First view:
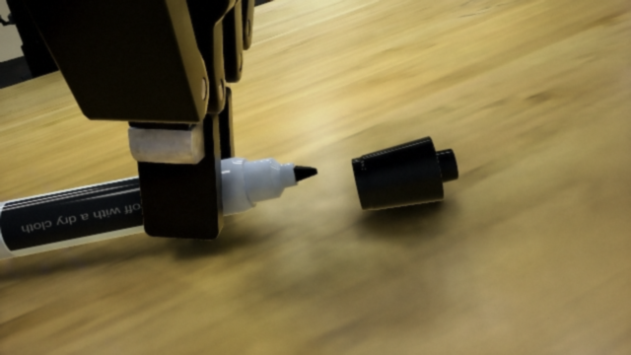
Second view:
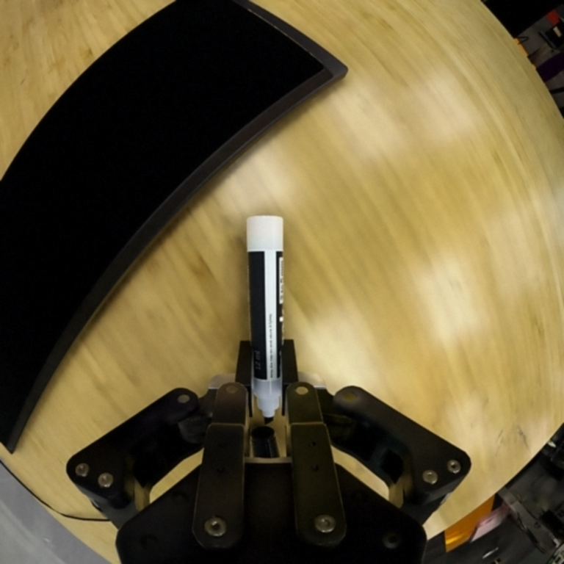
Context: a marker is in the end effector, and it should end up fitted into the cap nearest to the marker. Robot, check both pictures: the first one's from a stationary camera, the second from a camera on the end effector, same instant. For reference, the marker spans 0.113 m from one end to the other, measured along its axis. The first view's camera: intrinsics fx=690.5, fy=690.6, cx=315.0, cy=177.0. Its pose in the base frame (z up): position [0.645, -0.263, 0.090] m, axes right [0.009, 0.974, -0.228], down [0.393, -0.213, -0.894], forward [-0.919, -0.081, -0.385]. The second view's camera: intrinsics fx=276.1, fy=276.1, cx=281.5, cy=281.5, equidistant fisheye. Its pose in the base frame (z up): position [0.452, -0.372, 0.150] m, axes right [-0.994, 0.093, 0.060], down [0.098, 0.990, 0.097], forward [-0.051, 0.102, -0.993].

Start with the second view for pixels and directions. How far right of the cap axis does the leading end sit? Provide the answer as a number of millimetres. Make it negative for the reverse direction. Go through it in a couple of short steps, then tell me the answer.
Leading end at x=267, y=423, cap at x=262, y=432
Gap along the axis ≈ 10.1 mm
Pushed straight in, it lands at x=269, y=437
Its miss has a component of 6.2 px right
Scale that way ≈ 1.67 px/mm
Offset = 6.2 / 1.67 = 3.7 mm
=> 3.7
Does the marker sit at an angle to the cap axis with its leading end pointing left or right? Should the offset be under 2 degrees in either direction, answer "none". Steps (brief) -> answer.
Leading end at x=267, y=423
50 mm back along its center line: x=264, y=343
If it were straight, that would be at x=256, y=344
The difference has a component of 8.3 px right
At about 1.95 px/mm, that's 8.3 / 1.95 = 4.3 mm
Its back end leans asin(4.3 / 50) = 5° that way, so its leading end points left
=> left
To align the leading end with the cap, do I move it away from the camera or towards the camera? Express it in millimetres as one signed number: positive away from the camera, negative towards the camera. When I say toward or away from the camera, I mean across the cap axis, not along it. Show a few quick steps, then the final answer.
The second view: leading end at x=267, y=423, cap at x=262, y=432
The first view: leading end at x=317, y=170, cap at x=356, y=185
Let g be the gap along the axis, d the offset away from the second view's camera, and s the offset to the right in the second view
s ≈ 3.7 mm
In the second view it looks 4.7 mm out along the axis: 0.8 g + 0.6 d - 0.01 s = 4.7
In the first view it looks -6.6 mm across the axis (down is positive): 0.94 d - 0.33 s = -6.6
Solving: g = 10.2 mm, d = -5.7 mm
=> 5.7
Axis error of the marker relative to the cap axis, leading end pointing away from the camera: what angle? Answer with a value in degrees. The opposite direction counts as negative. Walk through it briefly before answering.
If it were straight, the marker would be seen about 55° from end-on
It's seen about 55° from end-on
Its back end leans 55 - 55 = 0°
=> 0
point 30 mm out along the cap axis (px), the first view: x=254, y=207
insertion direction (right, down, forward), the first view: [0.97, -0.21, -0.08]
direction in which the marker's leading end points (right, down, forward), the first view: [0.97, -0.19, -0.16]
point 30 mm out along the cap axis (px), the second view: x=255, y=391
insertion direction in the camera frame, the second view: [0.09, 0.99, 0.10]
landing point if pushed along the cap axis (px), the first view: x=352, y=162
